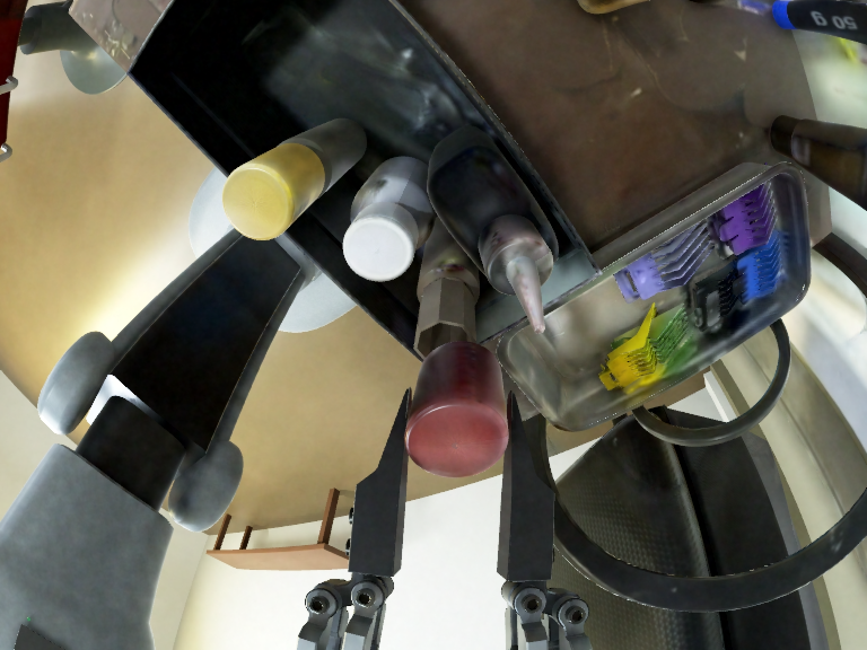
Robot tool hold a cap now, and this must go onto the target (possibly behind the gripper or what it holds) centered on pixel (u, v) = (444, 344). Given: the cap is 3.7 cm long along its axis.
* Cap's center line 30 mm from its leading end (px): x=459, y=429
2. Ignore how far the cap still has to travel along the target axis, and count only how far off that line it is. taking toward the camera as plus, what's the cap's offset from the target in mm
+2.0 mm
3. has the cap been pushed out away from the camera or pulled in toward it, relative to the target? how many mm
pulled in toward the camera, 2.0 mm
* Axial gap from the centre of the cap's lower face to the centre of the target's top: 21.1 mm
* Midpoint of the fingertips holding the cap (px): x=459, y=390
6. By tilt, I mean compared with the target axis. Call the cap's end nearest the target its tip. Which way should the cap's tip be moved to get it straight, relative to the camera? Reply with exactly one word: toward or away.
toward
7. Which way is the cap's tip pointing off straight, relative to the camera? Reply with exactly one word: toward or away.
away
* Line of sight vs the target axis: 40.5°
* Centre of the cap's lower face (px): x=460, y=378
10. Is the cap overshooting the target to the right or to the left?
right
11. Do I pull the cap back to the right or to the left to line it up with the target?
left
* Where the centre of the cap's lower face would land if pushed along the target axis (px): x=460, y=341
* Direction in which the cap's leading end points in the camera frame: [0.06, -0.41, 0.91]
